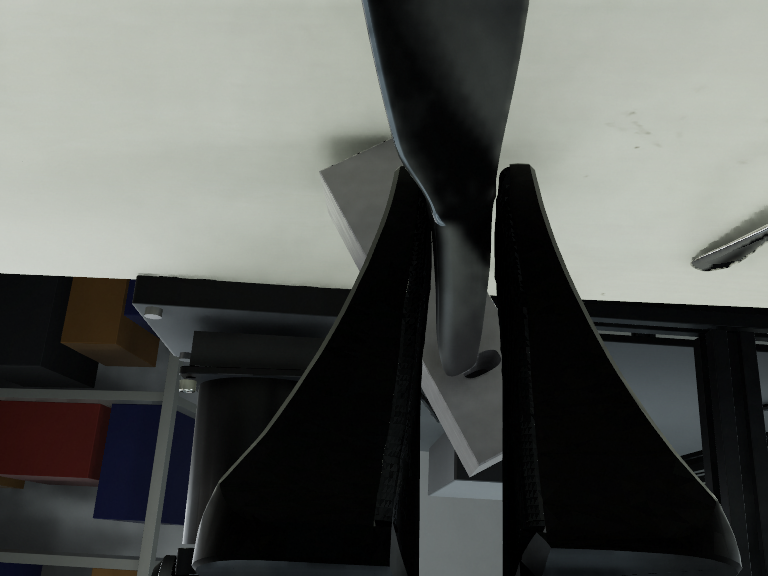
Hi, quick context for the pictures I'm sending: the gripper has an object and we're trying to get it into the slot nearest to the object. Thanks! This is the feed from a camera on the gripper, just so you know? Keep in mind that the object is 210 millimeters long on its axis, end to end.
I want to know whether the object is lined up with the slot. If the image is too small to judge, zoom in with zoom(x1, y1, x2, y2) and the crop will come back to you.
zoom(380, 300, 520, 440)
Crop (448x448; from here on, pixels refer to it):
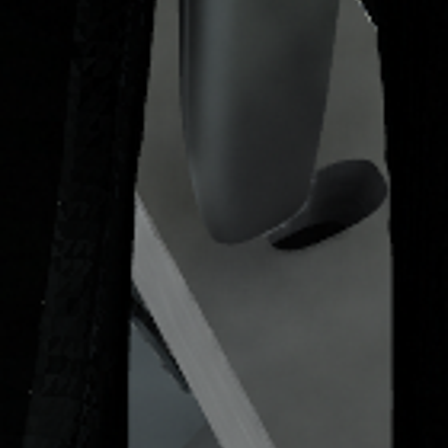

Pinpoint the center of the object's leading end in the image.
[255, 211]

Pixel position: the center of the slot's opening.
[323, 204]

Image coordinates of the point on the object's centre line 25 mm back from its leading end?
[255, 137]

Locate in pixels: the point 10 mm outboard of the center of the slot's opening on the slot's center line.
[334, 177]

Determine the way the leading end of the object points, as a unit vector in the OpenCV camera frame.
[0.09, 0.33, 0.94]

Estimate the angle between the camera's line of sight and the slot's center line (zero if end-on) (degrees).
15

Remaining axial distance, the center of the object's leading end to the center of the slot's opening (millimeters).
Unclear from nearly end-on: about 0 to 15 mm. A look from the side would settle it.

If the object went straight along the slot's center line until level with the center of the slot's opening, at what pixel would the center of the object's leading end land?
[251, 223]

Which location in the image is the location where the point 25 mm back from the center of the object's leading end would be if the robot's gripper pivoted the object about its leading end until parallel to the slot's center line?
[276, 137]

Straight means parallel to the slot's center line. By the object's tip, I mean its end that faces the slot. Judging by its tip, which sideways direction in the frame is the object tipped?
Right

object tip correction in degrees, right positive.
-4

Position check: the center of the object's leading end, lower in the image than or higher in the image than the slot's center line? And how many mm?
2 mm lower
